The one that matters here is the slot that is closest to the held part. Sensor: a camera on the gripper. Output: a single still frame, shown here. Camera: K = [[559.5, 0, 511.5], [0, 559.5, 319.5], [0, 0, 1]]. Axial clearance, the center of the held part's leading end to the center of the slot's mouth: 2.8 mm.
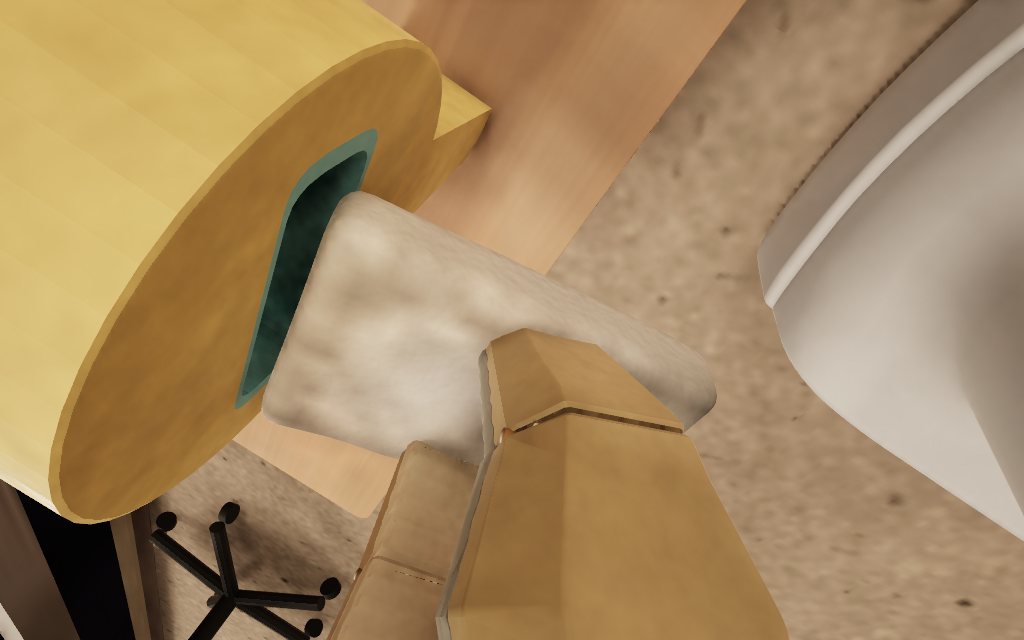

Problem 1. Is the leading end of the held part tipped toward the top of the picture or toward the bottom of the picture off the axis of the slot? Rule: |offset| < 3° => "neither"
down
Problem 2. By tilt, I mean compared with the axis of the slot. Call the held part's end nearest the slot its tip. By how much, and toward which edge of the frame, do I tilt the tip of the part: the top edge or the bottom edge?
14° toward the top edge
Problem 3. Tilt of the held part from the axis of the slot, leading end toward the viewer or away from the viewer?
toward
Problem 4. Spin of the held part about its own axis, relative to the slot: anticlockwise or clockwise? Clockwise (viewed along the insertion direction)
clockwise
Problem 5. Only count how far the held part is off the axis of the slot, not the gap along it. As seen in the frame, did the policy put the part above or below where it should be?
Below
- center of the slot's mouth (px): (298, 287)
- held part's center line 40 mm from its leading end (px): (444, 364)
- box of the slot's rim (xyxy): [236, 141, 374, 406]
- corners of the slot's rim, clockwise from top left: (295, 190), (374, 141), (300, 344), (236, 406)
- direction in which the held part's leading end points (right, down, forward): [-0.88, -0.36, -0.32]
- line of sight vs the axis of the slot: 74°
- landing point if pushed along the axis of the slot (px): (285, 304)
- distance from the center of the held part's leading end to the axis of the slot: 5.2 mm
